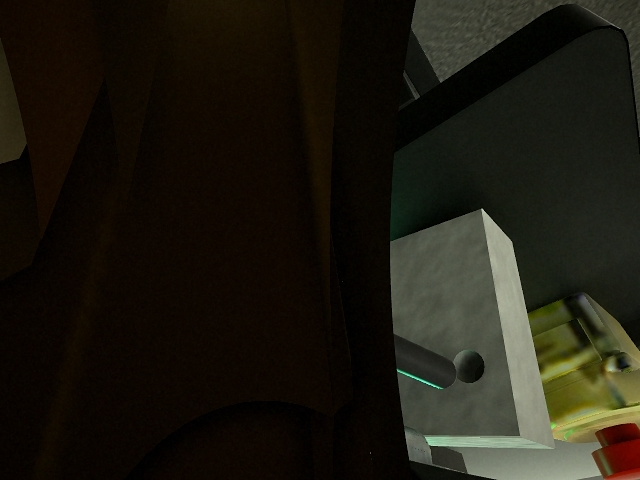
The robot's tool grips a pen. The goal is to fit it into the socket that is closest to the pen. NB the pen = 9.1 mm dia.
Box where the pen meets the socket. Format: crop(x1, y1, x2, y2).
crop(340, 290, 500, 450)
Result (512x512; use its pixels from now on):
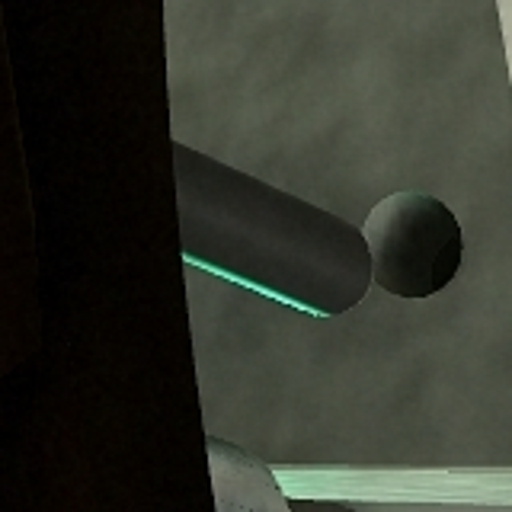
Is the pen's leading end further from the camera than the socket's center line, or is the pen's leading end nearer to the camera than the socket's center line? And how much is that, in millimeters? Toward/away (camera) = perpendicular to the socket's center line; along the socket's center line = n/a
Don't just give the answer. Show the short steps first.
Leading end at (344, 272), socket at (410, 243)
Gap along the axis ≈ 15.0 mm
Pushed straight in, it lands at (414, 304)
Its miss has a component of 27.1 px nearer to the camera
Scale that way ≈ 9.64 px/mm
Offset = 27.1 / 9.64 = 2.8 mm
So: nearer, 2.8 mm
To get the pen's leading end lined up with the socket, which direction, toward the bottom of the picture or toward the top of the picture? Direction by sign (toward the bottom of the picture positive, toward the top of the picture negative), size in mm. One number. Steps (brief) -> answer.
Leading end at (344, 272), socket at (410, 243)
Gap along the axis ≈ 15.0 mm
Pushed straight in, it lands at (414, 304)
Its miss has a component of 53.2 px toward the bottom of the picture
Scale that way ≈ 9.77 px/mm
Offset = 53.2 / 9.77 = 5.4 mm
So: -5.4
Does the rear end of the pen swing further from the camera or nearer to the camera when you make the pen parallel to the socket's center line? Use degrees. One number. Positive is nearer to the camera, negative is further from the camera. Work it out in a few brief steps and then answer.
Leading end at (344, 272)
20 mm back along its center line: (192, 206)
If it were straight, that would be at (231, 221)
The difference has a component of 44.5 px further from the camera
At about 9.95 px/mm, that's 44.5 / 9.95 = 4.5 mm
Its rear end leans asin(4.5 / 20) = 13° that way, so its leading end points nearer to the camera
So: 13
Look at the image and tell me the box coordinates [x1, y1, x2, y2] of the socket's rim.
[360, 190, 462, 298]
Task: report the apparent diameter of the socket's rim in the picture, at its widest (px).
108 px
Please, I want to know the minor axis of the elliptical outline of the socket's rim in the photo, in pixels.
101 px
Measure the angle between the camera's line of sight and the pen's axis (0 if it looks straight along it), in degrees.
42 degrees
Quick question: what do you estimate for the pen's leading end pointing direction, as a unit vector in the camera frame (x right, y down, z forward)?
[0.80, 0.43, 0.40]
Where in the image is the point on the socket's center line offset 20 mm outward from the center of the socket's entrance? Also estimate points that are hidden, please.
(315, 194)
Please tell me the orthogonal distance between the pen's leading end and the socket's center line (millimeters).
6.1 mm
